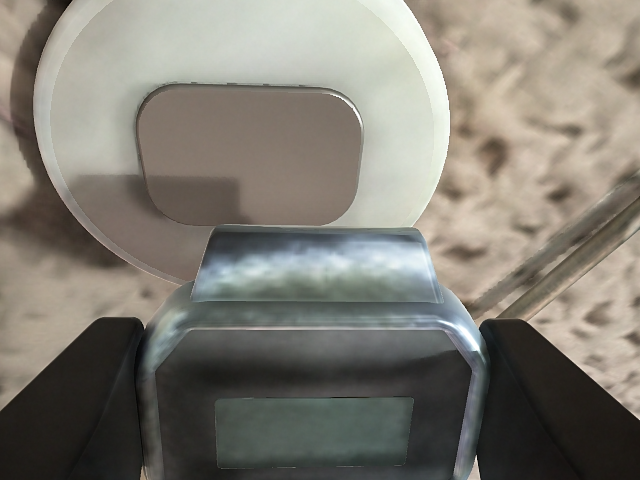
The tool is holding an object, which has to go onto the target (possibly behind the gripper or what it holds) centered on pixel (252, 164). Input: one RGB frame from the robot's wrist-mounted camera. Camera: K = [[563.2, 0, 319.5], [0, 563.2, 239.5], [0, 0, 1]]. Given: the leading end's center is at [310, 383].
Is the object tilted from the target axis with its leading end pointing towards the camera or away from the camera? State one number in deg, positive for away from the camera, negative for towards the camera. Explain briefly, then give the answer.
If it were straight, the object would be seen about 56° from end-on
It's seen about 38° from end-on
Its tail end leans 56 - 38 = 18° towards the camera, so its leading end points away from the camera
Final answer: 18
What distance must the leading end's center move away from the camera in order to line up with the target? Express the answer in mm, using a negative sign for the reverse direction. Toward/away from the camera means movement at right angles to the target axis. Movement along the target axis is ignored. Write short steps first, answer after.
Leading end at [310, 383], target at [252, 164]
Gap along the axis ≈ 28.6 mm
Pushed straight on, it lands at [301, 219]
Its miss has a component of 54.5 px away from the camera
Scale that way ≈ 5.63 px/mm
Offset = 54.5 / 5.63 = 9.7 mm
Final answer: -9.7
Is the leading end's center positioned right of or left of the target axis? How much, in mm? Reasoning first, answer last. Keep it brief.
Leading end at [310, 383], target at [252, 164]
Gap along the axis ≈ 28.6 mm
Pushed straight on, it lands at [301, 219]
Its miss has a component of 48.9 px right
Scale that way ≈ 7.02 px/mm
Offset = 48.9 / 7.02 = 7.0 mm
Final answer: right, 7.0 mm
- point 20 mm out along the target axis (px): [247, 267]
